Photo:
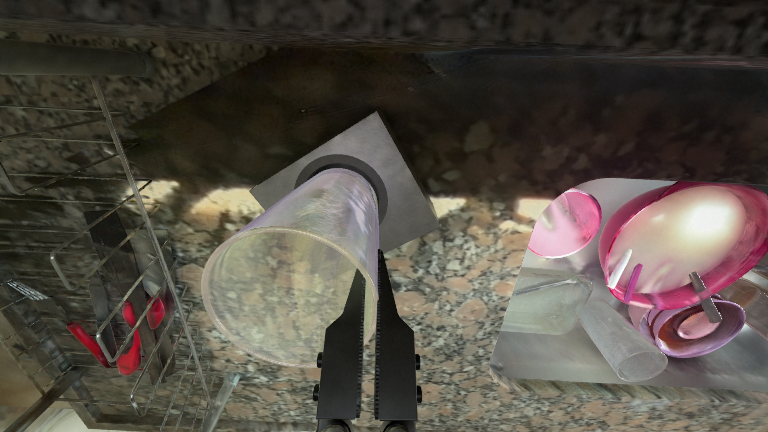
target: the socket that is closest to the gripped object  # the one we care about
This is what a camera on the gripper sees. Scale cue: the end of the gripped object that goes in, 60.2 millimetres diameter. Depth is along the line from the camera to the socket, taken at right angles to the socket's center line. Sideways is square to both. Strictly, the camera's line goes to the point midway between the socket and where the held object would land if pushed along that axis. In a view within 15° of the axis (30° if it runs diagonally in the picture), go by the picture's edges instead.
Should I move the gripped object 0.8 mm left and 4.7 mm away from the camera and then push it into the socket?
Yes. It's already straight, so go ahead.
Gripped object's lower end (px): (341, 203)
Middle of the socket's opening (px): (340, 201)
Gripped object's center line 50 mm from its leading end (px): (326, 234)
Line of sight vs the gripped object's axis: 24°
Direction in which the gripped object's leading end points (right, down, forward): [0.03, -0.40, 0.91]
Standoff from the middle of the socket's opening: 13.9 mm
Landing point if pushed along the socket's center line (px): (343, 196)
